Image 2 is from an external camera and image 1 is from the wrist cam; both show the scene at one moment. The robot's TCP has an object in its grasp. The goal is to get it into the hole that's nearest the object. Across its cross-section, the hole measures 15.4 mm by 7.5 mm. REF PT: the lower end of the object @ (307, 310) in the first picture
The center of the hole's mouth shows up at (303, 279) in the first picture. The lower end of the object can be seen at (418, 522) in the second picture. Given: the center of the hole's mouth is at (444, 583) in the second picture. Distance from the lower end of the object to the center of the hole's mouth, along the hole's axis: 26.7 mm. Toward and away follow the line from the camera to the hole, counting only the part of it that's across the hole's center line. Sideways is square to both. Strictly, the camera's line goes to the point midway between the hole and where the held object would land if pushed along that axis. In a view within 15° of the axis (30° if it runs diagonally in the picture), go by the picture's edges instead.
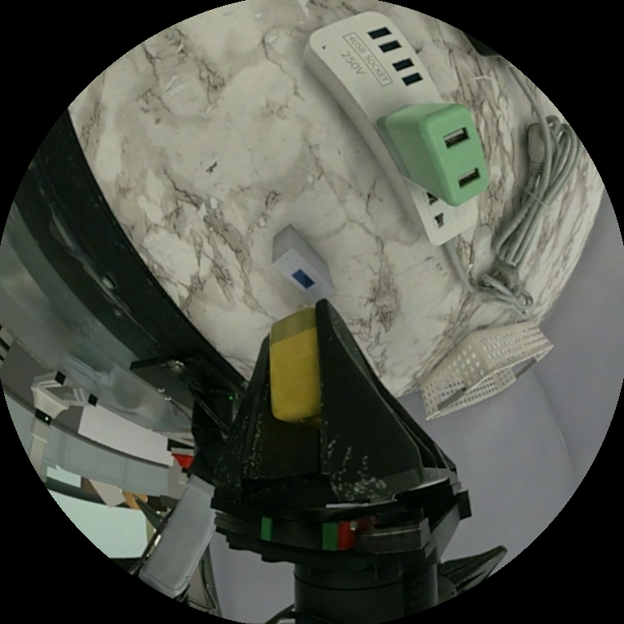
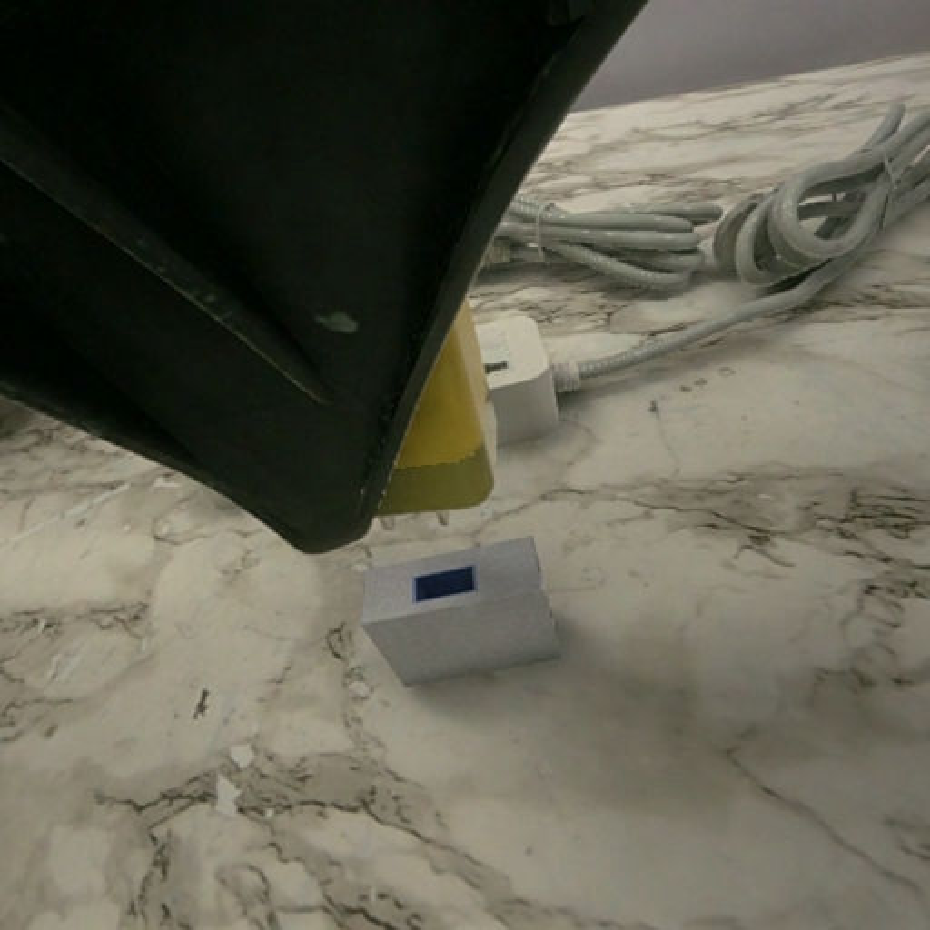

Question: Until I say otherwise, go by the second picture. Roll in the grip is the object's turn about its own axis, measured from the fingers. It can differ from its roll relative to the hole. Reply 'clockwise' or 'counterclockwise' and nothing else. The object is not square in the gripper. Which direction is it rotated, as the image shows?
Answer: clockwise
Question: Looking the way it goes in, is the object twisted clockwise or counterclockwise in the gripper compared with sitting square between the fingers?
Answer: It's twisted clockwise in the gripper.
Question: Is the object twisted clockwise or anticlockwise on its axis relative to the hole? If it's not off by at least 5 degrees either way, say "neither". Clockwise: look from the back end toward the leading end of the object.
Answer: Clockwise
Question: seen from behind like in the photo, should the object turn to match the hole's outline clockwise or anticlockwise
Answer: anticlockwise
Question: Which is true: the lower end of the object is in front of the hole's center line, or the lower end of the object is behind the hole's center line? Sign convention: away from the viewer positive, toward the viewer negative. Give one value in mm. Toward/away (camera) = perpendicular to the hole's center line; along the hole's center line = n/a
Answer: -1.8
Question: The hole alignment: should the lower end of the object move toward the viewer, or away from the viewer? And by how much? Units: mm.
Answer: Away, 1.8 mm
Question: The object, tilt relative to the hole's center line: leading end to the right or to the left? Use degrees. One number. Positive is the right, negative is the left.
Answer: -1.0
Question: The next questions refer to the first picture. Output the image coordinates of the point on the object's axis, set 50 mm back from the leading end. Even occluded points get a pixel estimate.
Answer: (319, 394)
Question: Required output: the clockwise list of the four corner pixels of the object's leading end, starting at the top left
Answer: (296, 305), (304, 301), (316, 315), (309, 319)
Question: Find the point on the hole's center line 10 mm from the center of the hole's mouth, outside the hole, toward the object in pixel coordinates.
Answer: (304, 289)
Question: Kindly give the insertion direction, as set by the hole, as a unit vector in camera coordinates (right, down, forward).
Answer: [-0.12, -0.72, 0.68]
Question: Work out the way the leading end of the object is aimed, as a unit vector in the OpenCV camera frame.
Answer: [-0.12, -0.74, 0.66]
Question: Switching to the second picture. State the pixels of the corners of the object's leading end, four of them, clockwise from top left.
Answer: (390, 515), (450, 509), (448, 528), (386, 534)
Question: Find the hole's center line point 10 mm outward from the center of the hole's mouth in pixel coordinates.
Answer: (433, 561)
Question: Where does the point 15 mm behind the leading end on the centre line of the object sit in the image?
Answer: (399, 476)
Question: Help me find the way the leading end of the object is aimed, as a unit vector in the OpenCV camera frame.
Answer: [0.21, 0.70, 0.69]
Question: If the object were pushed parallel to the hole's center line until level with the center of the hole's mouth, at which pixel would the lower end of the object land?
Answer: (449, 587)
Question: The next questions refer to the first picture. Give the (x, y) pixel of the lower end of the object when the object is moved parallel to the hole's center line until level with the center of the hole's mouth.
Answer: (302, 281)
